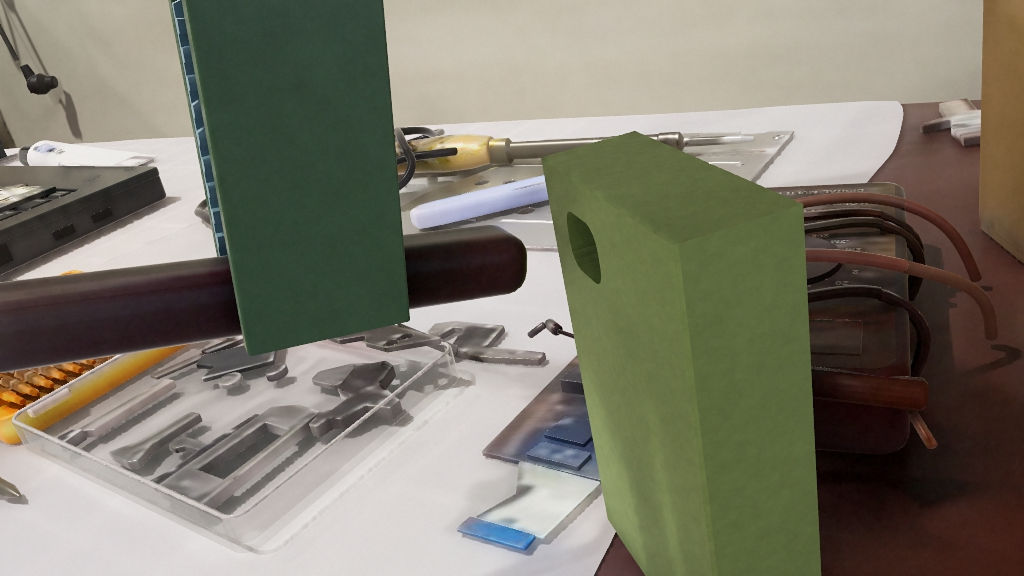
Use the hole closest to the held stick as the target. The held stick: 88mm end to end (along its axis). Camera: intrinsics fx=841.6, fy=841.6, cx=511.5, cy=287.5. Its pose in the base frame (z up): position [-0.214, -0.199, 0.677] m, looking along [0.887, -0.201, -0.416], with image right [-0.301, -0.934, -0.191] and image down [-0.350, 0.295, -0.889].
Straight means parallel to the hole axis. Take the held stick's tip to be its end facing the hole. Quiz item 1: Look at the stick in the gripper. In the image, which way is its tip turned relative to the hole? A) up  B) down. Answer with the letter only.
B
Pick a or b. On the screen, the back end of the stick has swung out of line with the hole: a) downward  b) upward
b
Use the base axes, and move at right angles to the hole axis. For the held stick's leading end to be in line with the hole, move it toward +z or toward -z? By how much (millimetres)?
1.5 mm -z
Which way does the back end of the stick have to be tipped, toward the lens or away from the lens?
Away from the lens
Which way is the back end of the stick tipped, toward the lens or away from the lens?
Toward the lens
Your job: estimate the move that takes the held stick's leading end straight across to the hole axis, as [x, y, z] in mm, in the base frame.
[-1.4, 0.0, -1.5]
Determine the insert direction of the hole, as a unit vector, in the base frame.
[0.00, -1.00, 0.00]
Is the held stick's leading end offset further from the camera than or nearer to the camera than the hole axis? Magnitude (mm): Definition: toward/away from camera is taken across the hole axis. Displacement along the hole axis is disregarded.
0.7 mm further
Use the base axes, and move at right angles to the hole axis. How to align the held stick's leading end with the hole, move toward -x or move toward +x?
-x
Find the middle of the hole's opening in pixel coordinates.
(583, 247)
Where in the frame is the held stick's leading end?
(517, 256)
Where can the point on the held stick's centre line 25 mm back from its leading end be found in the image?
(378, 275)
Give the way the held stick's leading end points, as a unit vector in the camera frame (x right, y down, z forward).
[0.91, -0.14, 0.40]
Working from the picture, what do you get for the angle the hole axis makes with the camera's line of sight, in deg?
73
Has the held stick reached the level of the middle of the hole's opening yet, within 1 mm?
no
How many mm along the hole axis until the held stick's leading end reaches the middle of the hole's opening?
11.7 mm
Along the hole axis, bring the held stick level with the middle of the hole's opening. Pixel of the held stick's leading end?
(579, 237)
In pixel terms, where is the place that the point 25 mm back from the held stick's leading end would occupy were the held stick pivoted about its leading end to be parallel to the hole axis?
(379, 298)
